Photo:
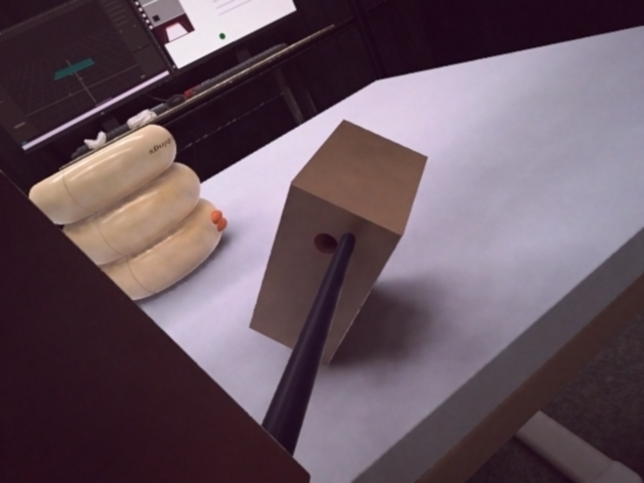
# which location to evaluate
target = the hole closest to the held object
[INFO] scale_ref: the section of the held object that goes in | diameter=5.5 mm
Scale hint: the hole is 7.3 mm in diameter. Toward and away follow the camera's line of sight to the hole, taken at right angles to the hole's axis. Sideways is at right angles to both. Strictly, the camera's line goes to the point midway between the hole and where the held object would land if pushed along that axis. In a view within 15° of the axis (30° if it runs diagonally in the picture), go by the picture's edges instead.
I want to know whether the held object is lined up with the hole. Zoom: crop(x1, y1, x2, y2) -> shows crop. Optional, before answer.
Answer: crop(250, 160, 400, 310)
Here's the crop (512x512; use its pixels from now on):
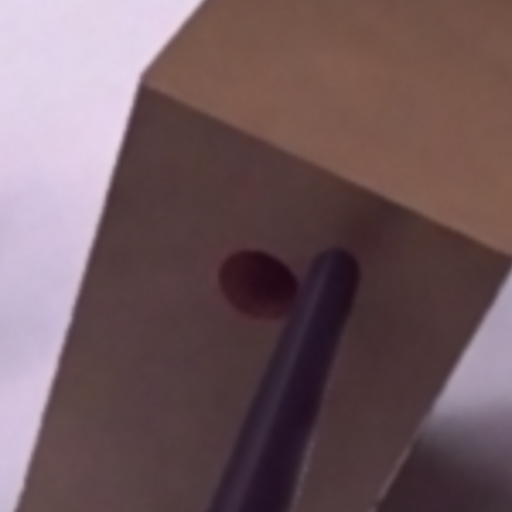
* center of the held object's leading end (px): [339, 259]
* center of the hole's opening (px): [258, 285]
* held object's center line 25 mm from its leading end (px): [265, 469]
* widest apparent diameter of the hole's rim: 87 px
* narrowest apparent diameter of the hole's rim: 65 px
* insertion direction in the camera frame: [0.33, -0.57, 0.75]
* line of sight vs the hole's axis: 41 deg
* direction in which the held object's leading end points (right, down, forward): [0.25, -0.57, 0.78]
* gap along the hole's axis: 0.8 mm
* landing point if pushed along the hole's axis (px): [341, 253]
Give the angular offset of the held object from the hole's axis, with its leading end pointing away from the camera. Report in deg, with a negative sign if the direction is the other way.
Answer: +3
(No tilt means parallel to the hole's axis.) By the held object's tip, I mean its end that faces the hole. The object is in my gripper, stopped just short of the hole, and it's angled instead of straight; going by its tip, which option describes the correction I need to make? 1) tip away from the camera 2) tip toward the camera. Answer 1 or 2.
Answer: 2
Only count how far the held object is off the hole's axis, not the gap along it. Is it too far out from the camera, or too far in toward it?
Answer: Too far in toward the camera, 7.2 mm.
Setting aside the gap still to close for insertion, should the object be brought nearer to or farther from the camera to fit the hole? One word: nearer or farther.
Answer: farther
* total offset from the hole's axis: 8.7 mm
